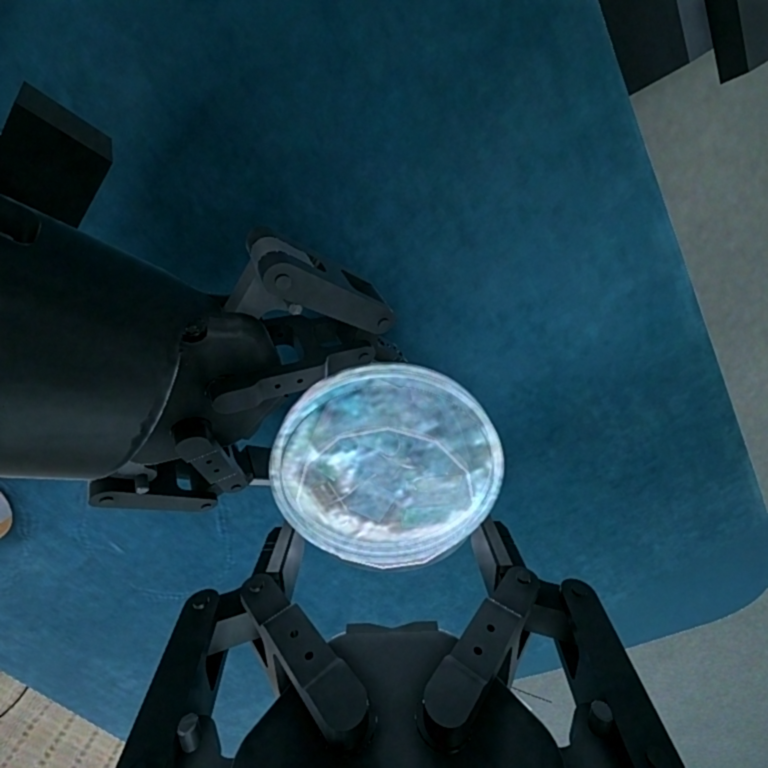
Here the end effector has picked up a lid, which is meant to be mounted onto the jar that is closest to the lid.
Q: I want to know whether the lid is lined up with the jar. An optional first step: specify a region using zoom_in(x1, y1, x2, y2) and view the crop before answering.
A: zoom_in(200, 130, 620, 550)
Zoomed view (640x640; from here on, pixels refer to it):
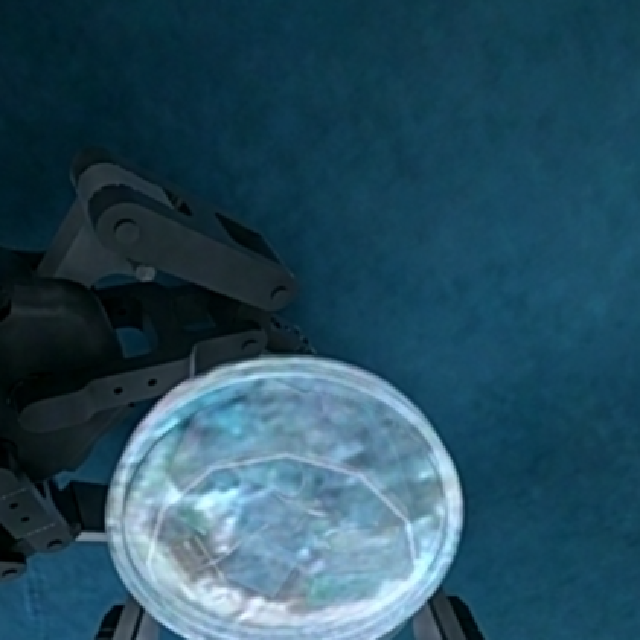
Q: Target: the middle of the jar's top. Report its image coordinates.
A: (282, 571)
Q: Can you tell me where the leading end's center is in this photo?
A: (284, 509)
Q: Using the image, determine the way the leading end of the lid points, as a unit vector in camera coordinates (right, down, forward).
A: [-0.02, -0.42, 0.91]
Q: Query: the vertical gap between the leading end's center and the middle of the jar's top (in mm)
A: 8.6 mm
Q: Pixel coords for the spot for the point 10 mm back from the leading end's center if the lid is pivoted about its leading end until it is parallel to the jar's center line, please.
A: (283, 530)
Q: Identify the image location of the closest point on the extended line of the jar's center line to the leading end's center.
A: (281, 589)
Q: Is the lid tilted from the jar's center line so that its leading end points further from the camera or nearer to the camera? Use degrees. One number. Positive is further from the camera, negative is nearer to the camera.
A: -1
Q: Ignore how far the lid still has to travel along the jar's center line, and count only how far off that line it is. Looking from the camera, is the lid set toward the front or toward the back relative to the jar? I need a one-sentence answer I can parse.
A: It is set toward the front.
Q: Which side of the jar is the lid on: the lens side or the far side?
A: the lens side
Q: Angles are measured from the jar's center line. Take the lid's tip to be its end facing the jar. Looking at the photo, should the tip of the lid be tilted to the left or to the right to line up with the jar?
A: To the right.
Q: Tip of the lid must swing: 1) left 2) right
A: 2
